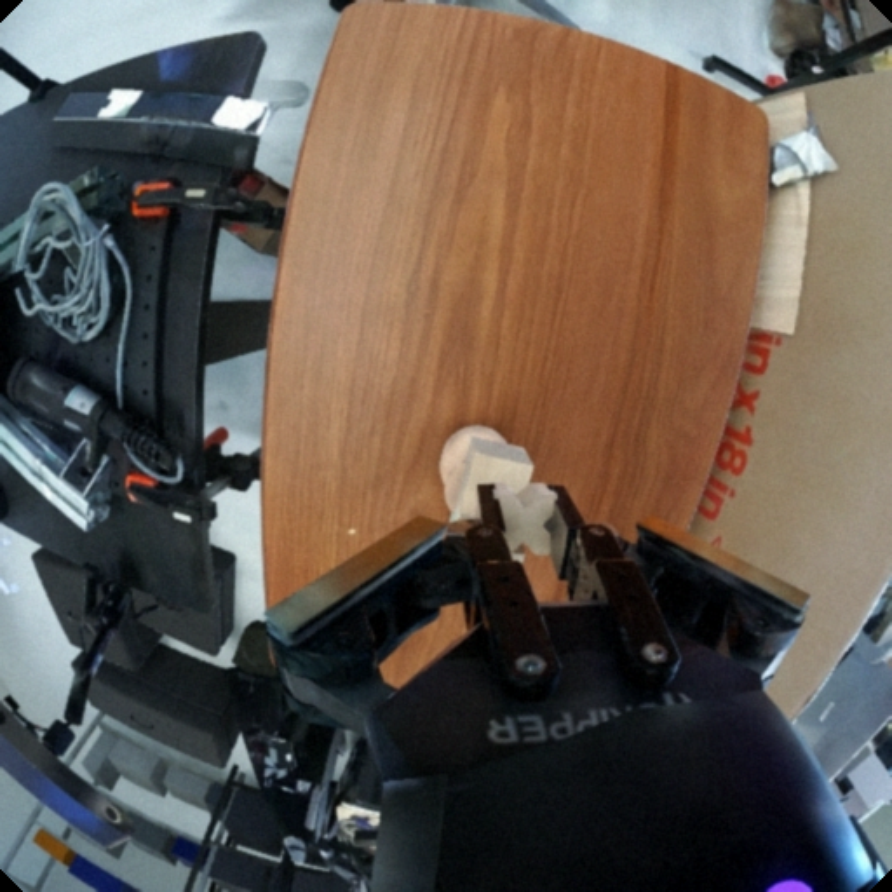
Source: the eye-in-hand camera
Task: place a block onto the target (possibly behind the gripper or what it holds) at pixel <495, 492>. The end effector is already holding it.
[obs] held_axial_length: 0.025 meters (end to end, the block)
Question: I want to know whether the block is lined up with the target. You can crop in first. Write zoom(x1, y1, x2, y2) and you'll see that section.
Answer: zoom(390, 400, 570, 580)
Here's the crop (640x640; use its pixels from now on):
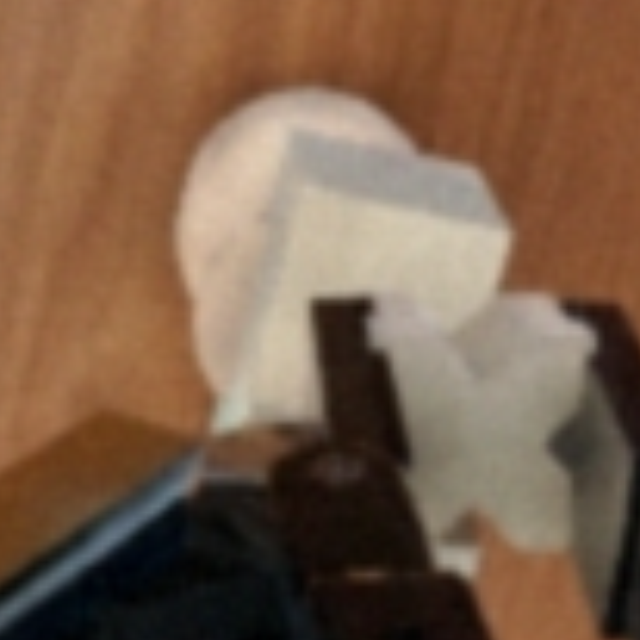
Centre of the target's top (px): [376, 327]
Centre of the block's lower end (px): [444, 389]
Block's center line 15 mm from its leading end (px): [464, 421]
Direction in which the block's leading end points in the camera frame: [0.01, -0.09, 1.00]
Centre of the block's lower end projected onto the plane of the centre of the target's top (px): [421, 308]
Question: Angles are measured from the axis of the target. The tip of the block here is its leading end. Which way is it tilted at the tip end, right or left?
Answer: left
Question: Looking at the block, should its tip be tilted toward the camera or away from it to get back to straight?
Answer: toward
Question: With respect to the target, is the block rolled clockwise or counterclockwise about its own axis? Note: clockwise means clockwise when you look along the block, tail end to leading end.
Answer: Counterclockwise
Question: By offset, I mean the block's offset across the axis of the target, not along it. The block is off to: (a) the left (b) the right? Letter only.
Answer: b
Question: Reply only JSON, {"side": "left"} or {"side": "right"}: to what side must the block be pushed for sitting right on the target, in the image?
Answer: {"side": "left"}
